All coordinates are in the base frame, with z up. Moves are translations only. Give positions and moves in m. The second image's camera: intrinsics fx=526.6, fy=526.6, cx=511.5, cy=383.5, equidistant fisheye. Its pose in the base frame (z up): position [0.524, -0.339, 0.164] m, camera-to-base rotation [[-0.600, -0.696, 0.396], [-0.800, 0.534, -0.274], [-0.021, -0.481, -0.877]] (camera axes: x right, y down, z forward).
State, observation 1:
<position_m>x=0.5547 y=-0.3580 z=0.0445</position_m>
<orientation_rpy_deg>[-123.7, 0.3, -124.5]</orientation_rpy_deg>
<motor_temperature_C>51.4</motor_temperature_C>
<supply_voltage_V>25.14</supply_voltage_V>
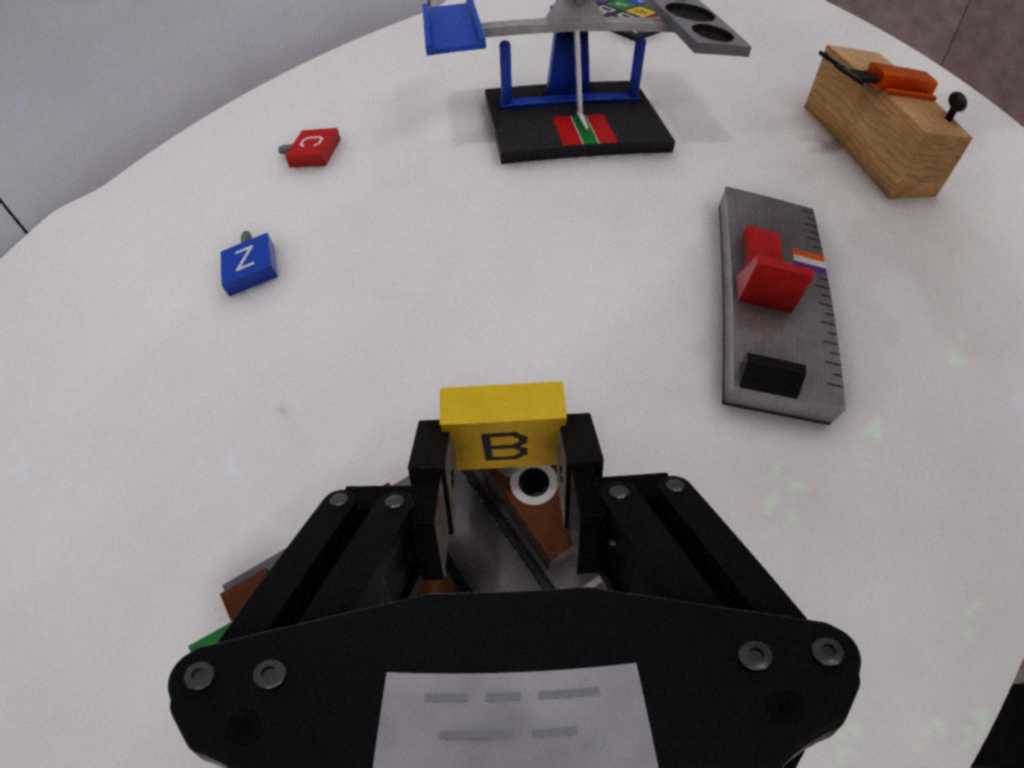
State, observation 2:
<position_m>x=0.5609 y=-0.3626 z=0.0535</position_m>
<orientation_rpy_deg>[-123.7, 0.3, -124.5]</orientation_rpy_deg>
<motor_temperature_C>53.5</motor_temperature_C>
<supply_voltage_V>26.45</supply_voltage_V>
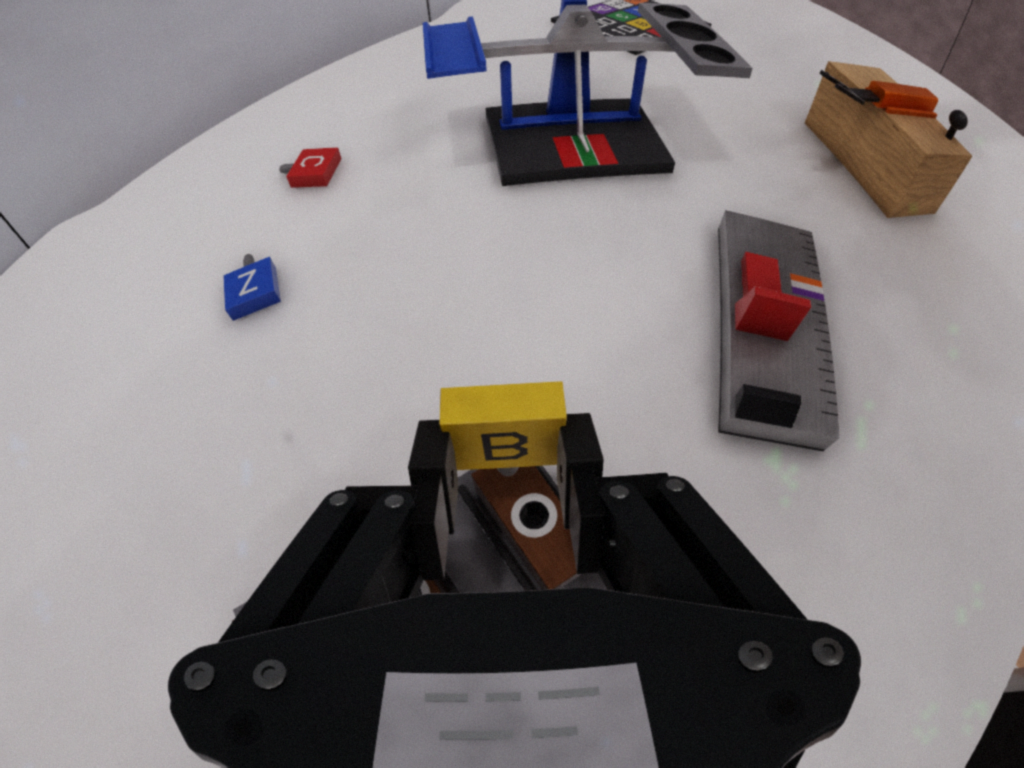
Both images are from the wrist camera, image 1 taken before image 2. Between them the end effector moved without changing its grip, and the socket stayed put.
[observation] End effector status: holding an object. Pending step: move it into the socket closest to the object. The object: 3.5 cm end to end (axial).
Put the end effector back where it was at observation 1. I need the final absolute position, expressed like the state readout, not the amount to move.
x=0.5547 y=-0.3580 z=0.0445

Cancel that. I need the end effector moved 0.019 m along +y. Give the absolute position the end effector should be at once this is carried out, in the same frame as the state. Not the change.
x=0.5609 y=-0.3436 z=0.0535

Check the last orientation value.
[-123.7, 0.3, -124.5]
